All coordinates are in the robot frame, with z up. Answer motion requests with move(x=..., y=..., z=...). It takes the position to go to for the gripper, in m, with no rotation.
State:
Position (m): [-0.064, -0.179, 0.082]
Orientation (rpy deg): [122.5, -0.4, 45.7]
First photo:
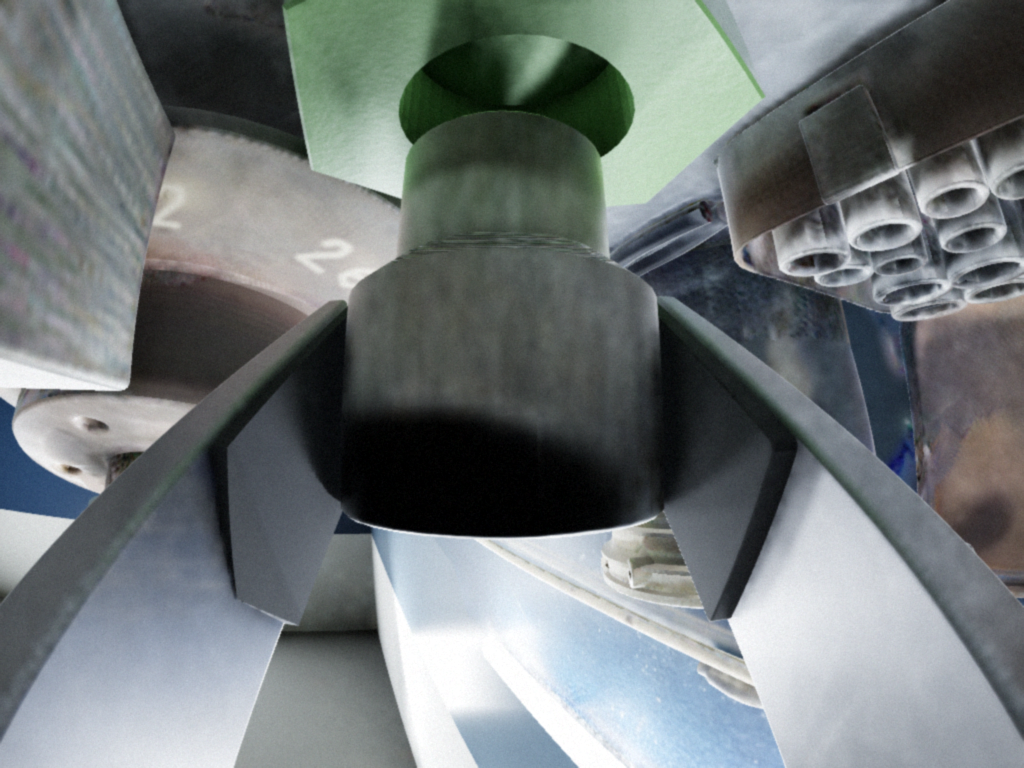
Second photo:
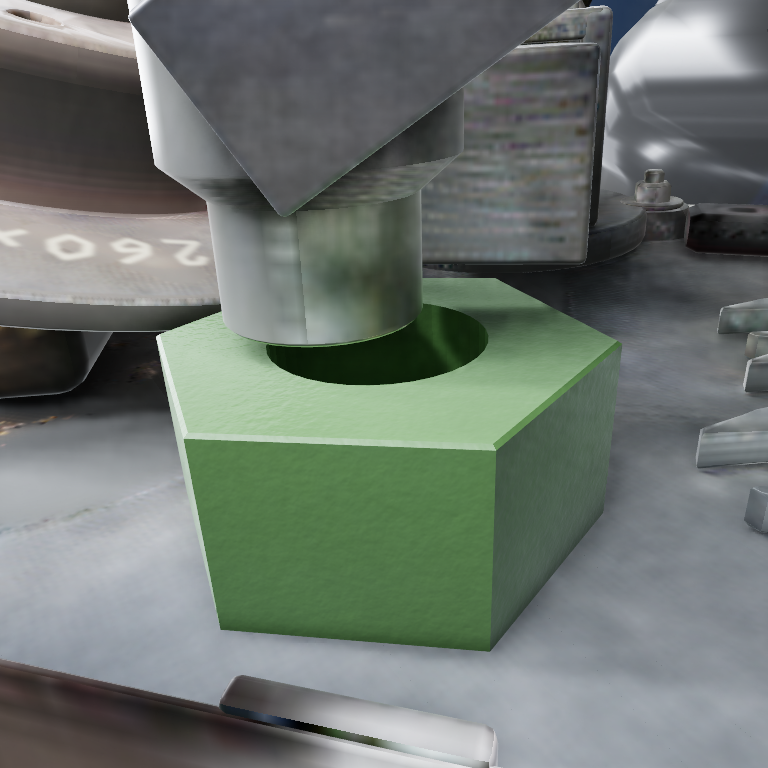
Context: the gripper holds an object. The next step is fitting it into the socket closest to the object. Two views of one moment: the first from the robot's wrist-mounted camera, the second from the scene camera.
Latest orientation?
[122.5, -0.4, 45.7]

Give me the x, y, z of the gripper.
[-0.064, -0.179, 0.082]

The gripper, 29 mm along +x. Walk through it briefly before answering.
Now at [-0.064, -0.179, 0.082]
Move by [0.029, 0.000, 0.000]
x: -0.064 + 0.029 = -0.035
y: -0.179 + 0.000 = -0.179
z: 0.082 + 0.000 = 0.082
Answer: move(x=-0.035, y=-0.179, z=0.082)

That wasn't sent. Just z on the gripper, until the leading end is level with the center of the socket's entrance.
move(x=-0.064, y=-0.179, z=0.077)
